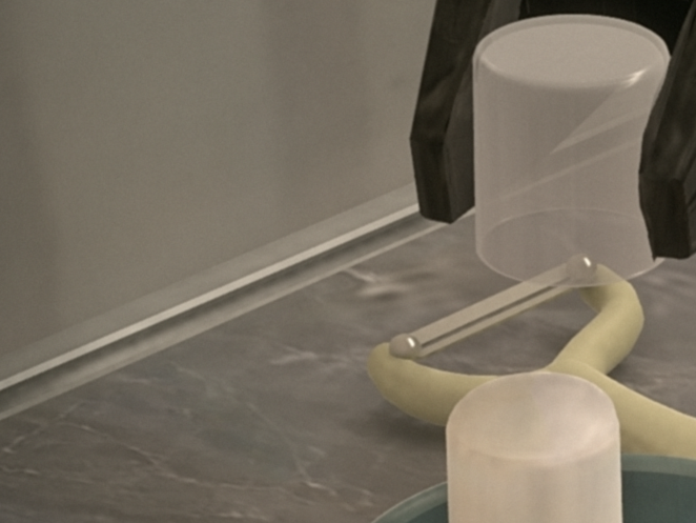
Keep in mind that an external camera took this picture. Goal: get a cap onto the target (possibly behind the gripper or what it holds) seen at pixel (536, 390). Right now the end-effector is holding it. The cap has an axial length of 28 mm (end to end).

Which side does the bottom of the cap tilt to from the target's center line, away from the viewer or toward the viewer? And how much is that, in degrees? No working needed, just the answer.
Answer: 0 deg

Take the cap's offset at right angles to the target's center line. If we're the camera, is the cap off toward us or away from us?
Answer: toward us

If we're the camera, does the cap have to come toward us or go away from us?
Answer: away from us

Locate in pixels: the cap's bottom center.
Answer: (573, 246)

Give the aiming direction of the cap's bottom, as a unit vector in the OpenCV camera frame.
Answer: [0.01, 0.89, 0.45]

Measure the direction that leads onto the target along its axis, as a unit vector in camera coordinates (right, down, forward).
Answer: [0.03, 0.89, 0.46]

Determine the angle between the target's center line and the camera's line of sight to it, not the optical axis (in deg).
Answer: 64

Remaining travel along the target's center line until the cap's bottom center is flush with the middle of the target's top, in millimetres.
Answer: 24 mm

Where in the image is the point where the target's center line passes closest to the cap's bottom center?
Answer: (531, 226)

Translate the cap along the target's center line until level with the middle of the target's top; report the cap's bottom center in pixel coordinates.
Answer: (578, 411)
